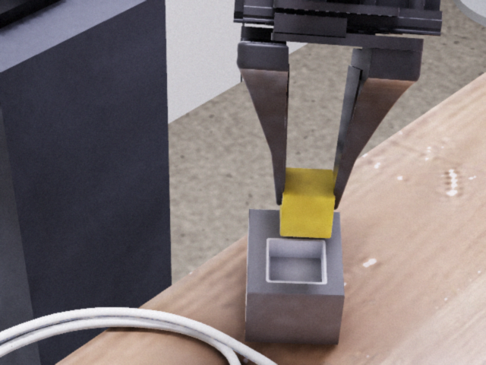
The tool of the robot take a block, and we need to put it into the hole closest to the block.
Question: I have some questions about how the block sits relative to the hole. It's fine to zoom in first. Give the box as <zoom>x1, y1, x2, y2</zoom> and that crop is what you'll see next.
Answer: <zoom>220, 170, 370, 320</zoom>
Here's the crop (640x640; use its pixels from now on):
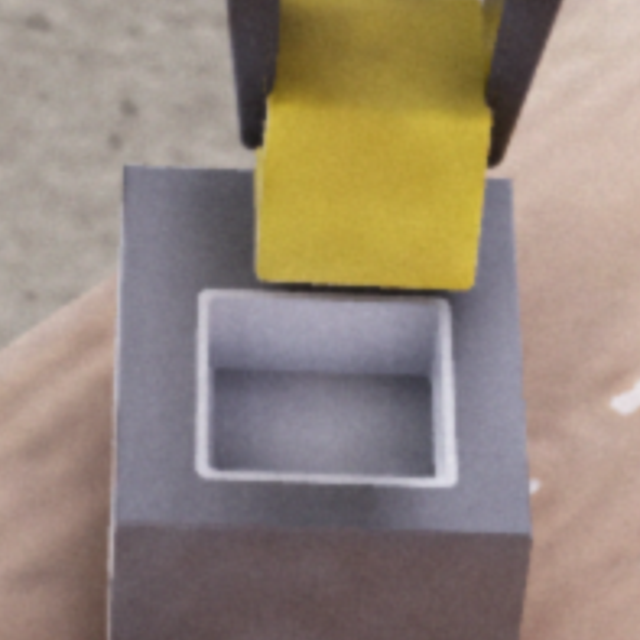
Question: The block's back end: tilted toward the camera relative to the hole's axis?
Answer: No
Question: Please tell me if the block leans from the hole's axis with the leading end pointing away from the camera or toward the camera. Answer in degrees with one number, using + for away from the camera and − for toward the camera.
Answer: -9
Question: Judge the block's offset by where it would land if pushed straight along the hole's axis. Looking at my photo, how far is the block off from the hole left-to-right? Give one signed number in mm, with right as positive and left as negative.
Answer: +2.5 mm
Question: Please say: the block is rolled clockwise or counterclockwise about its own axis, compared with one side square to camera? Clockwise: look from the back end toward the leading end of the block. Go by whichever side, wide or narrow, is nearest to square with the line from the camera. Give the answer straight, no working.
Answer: Counterclockwise
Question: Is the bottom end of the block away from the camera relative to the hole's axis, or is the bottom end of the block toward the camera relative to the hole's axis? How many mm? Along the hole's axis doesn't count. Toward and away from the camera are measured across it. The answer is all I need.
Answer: 21.2 mm away
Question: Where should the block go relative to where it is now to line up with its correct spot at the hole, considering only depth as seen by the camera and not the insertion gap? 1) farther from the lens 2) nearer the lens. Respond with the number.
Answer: 2
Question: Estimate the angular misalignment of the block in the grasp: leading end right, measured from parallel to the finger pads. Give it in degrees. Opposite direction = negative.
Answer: +1
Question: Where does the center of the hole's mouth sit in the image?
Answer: x=325, y=386
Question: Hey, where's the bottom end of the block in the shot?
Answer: x=362, y=224
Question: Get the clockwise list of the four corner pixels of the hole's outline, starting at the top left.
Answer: x=208, y=296, x=439, y=304, x=446, y=479, x=206, y=470
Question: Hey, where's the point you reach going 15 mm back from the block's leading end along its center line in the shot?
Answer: x=371, y=119
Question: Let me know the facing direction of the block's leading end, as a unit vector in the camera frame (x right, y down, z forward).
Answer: [-0.04, 0.82, 0.57]
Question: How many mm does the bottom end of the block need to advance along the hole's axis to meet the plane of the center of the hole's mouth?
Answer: 5.2 mm
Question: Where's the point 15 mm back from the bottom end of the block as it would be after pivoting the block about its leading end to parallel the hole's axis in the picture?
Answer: x=370, y=132
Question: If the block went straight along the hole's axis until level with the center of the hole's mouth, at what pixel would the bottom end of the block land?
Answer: x=359, y=255
